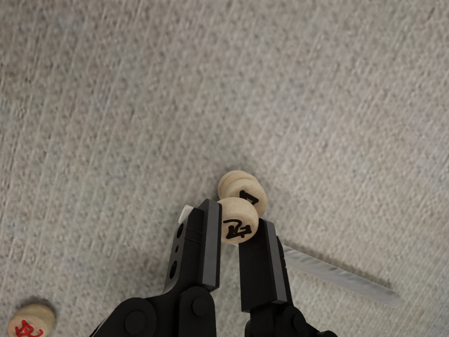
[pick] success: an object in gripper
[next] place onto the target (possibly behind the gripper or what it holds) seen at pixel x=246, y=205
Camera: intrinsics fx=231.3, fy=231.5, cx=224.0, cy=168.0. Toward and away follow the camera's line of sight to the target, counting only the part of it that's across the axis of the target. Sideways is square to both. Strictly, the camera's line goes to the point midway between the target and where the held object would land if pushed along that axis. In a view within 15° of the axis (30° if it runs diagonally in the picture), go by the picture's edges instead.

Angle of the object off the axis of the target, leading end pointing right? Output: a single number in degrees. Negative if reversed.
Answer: 11
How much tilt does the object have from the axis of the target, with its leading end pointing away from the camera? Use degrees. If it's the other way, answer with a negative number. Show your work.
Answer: Leading end at (231, 212)
10 mm back along its center line: (233, 228)
If it were straight, that would be at (234, 221)
The difference has a component of 6.8 px away from the camera
At about 1.92 px/mm, that's 6.8 / 1.92 = 3.5 mm
Its tail end leans asin(3.5 / 10) = 20° that way, so its leading end points toward the camera
=> -20
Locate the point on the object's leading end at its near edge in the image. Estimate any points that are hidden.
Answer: (222, 197)
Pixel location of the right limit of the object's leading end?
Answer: (253, 206)
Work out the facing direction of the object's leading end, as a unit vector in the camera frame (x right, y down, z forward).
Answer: [-0.07, -0.59, 0.80]
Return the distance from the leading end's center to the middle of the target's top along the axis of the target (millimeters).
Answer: 5.5 mm
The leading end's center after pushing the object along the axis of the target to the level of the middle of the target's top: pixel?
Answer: (230, 208)
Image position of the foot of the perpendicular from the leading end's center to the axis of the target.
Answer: (248, 209)
